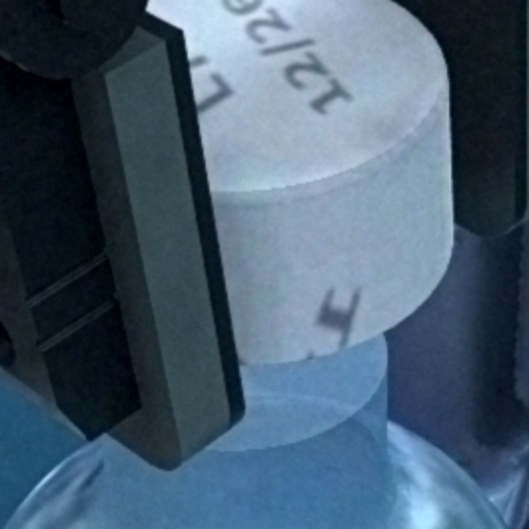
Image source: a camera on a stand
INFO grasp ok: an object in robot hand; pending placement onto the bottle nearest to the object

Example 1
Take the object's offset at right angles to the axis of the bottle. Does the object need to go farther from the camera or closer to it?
Closer to the camera, by 1.5 mm.
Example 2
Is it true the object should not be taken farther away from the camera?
Yes
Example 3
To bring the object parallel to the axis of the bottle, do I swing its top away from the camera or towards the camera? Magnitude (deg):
Away, 3°
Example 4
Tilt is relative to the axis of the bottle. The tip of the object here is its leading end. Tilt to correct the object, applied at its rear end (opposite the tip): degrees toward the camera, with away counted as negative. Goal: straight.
-3°
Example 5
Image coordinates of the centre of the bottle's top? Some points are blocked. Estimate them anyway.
[241, 354]
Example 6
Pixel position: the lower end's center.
[265, 242]
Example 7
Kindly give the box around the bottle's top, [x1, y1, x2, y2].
[93, 270, 387, 449]
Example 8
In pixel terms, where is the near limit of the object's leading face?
[274, 367]
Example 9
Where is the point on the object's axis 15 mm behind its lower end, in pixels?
[247, 92]
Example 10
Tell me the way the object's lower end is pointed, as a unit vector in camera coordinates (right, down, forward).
[0.01, 0.70, 0.72]
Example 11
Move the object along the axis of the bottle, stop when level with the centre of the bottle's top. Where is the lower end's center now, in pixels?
[270, 343]
